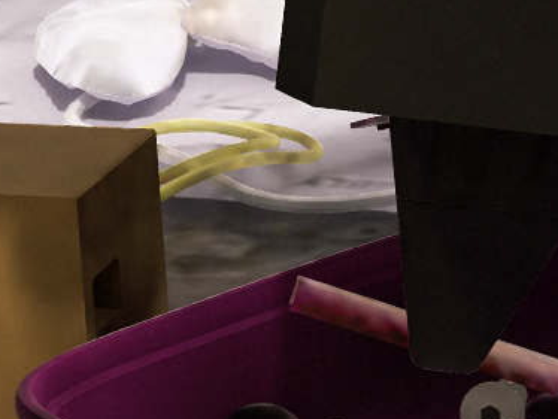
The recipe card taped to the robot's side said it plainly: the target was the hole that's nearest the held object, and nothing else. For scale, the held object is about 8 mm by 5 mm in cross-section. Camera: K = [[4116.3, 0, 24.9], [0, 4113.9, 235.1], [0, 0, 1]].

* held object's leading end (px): (294, 292)
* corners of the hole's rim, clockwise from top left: (91, 279), (118, 255), (122, 309), (95, 334)
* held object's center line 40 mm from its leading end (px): (525, 367)
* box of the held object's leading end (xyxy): [289, 274, 299, 310]
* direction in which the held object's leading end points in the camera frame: [-0.95, -0.31, 0.00]
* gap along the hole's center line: 3.29 cm
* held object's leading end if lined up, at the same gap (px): (293, 305)
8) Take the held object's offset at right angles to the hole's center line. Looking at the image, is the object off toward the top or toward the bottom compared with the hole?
It's off toward the top of the image.
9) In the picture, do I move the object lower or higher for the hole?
Move it lower in the picture.
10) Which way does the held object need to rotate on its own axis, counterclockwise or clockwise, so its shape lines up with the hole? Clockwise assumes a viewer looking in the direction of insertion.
counterclockwise
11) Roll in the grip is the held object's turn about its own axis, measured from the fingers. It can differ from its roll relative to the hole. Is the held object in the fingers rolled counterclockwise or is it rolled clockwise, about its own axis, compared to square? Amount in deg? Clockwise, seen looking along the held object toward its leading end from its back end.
clockwise, 14°
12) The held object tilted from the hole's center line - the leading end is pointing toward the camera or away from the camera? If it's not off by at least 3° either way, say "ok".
toward
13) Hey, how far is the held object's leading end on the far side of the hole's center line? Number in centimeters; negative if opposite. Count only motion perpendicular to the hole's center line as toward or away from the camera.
-0.02
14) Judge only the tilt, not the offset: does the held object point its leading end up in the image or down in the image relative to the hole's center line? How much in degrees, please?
up, 15°
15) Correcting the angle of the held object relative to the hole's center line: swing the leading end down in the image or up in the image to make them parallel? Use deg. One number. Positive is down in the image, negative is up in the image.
15
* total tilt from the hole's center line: 26°
